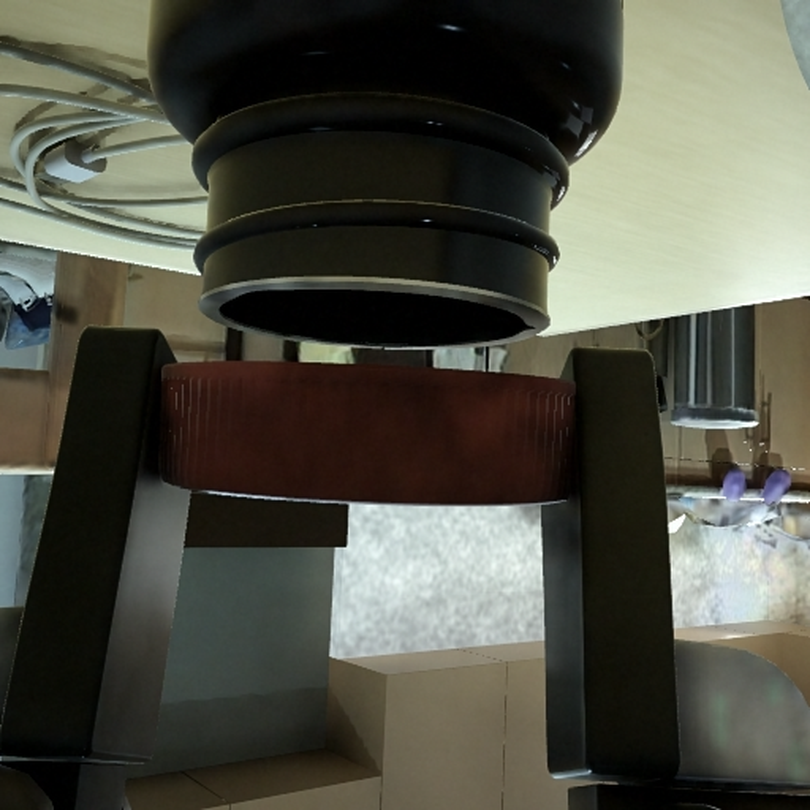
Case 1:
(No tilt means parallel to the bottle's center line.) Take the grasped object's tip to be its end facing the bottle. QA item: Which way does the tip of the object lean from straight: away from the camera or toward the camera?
The tip leans 4° toward the camera.
